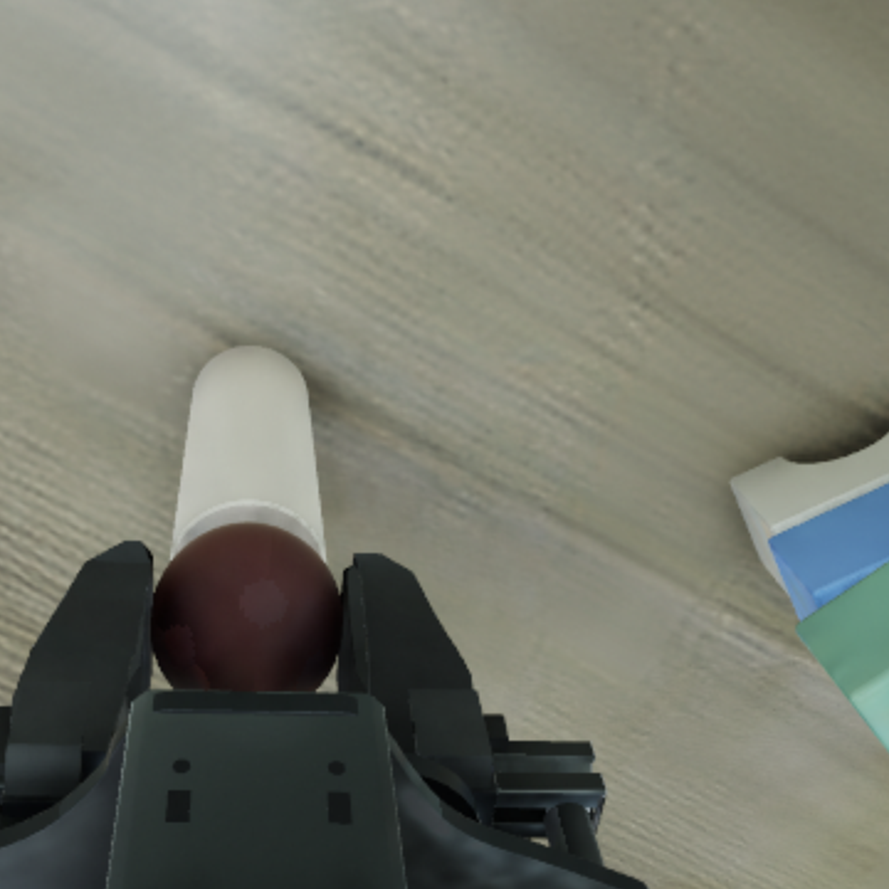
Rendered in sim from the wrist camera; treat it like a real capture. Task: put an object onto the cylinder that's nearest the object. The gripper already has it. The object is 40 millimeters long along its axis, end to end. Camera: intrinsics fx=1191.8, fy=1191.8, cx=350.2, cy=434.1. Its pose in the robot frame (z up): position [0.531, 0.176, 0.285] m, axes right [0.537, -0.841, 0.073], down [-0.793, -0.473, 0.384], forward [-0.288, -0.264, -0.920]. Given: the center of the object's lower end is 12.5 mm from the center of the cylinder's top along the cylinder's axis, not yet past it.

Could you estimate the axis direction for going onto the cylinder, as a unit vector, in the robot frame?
[0.00, 0.00, -1.00]
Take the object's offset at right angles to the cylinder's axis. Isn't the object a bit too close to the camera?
Yes
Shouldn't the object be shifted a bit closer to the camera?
No
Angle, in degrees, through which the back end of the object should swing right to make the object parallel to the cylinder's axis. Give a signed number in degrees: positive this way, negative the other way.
+0.1
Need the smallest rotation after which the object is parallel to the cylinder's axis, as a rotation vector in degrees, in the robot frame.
[1, -1, 0]
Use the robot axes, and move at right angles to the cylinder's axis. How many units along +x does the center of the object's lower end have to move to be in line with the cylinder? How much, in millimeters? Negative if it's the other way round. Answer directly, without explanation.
-2.8
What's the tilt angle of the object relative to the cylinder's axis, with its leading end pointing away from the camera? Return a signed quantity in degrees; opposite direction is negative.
+1.1
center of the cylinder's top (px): (248, 575)
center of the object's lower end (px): (247, 593)
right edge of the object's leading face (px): (330, 593)
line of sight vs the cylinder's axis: 29.3°
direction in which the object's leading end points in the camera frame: [-0.07, -0.37, 0.93]
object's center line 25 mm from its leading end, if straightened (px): (246, 675)
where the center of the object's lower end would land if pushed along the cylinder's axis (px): (248, 559)
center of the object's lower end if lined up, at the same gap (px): (247, 609)
